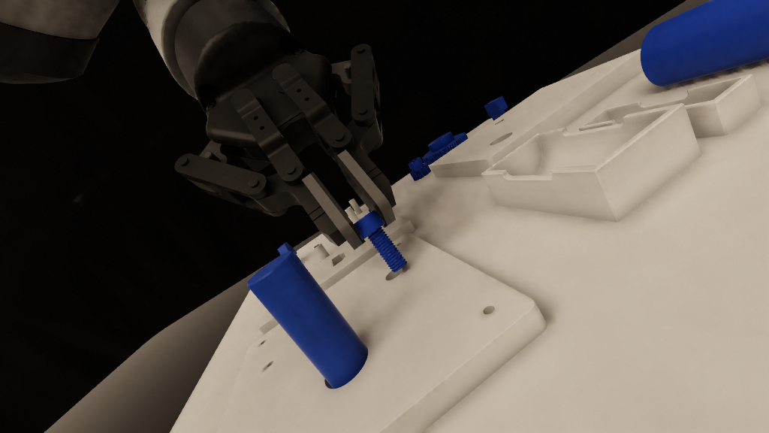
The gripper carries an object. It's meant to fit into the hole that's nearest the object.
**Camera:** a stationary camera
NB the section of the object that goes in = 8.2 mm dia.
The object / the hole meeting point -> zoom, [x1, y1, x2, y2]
[350, 220, 450, 320]
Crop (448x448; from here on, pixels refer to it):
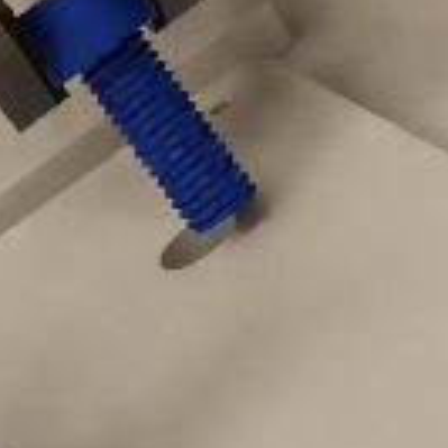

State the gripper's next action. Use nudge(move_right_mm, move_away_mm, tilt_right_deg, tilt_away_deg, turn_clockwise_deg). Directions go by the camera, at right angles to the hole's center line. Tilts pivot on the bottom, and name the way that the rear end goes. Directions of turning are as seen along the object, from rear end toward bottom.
nudge(-4.0, 3.8, 2, -13, 0)

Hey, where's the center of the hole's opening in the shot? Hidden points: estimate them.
[196, 239]

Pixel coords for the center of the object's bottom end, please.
[224, 210]

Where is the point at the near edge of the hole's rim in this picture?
[206, 254]

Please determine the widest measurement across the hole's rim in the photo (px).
87 px

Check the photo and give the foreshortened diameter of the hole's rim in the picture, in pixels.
35 px

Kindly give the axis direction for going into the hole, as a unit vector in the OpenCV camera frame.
[0.53, 0.81, 0.23]

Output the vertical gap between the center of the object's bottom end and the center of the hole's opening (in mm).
2.4 mm

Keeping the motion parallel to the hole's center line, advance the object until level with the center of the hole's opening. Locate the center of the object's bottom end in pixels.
[237, 229]

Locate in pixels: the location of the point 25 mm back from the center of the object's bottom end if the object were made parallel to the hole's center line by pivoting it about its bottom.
[90, 12]
